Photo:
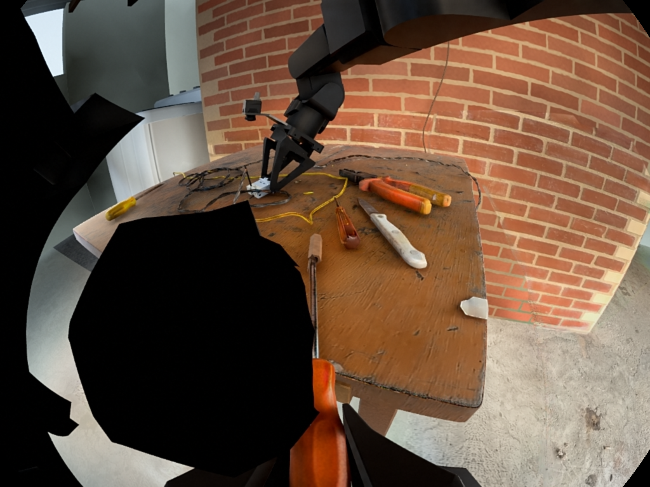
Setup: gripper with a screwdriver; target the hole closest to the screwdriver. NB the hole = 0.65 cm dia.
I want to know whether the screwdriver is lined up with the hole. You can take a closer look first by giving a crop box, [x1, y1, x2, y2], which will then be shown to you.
[280, 220, 380, 320]
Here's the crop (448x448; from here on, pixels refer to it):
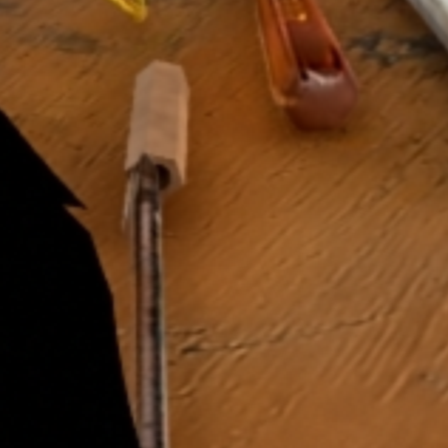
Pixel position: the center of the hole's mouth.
(154, 177)
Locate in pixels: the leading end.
(144, 154)
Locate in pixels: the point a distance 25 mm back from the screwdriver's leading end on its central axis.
(145, 237)
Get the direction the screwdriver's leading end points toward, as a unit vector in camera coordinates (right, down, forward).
[-0.05, -0.53, 0.84]
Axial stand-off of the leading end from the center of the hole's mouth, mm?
3.3 mm
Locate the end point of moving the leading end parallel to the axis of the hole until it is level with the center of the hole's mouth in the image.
(144, 144)
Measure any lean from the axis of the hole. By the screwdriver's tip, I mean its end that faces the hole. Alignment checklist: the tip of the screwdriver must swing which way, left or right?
right
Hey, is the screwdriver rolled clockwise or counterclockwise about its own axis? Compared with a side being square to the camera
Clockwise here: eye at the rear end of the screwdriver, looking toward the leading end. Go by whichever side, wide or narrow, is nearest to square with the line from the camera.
Clockwise
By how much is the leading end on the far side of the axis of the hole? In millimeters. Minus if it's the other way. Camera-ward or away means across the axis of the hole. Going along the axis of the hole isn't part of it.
-7.3
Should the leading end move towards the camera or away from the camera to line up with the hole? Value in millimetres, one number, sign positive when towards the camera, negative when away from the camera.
-7.3
